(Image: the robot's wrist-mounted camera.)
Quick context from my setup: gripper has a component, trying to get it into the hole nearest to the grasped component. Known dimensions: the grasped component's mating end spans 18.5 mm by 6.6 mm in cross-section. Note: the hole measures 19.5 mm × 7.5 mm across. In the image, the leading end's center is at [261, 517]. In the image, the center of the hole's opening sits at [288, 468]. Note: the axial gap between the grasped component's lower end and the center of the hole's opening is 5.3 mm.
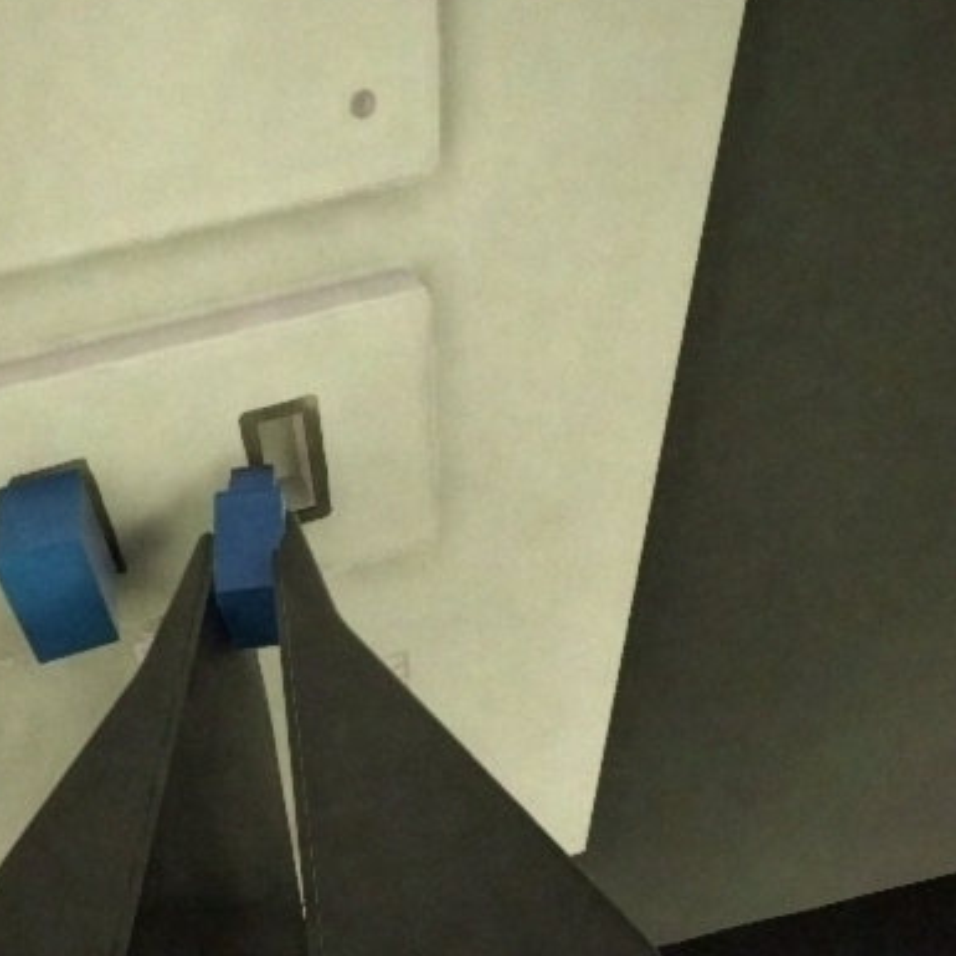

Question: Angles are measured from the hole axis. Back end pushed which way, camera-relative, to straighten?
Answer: Away from the camera.

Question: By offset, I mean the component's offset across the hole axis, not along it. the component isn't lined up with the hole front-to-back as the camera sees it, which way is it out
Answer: back, away from the camera

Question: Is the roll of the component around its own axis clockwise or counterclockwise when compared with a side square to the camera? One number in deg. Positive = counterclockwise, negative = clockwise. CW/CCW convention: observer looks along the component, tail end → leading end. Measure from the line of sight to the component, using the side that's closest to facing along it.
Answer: 12

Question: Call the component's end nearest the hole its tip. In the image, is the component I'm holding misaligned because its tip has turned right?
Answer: Yes

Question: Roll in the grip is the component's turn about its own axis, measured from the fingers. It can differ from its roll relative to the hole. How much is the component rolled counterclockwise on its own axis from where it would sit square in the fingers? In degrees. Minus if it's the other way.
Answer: -10

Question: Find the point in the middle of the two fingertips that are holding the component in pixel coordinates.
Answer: [262, 554]

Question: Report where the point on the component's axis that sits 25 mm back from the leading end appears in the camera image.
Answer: [255, 614]

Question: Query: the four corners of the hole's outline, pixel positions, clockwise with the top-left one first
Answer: [256, 423], [303, 411], [317, 508], [274, 520]

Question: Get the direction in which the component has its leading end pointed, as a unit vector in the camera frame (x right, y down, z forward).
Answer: [0.01, -0.49, 0.87]

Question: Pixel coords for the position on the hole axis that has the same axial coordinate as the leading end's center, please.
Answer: [296, 487]

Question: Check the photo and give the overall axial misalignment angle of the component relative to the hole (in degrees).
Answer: 16 degrees

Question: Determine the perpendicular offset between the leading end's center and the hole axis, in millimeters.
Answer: 7.5 mm
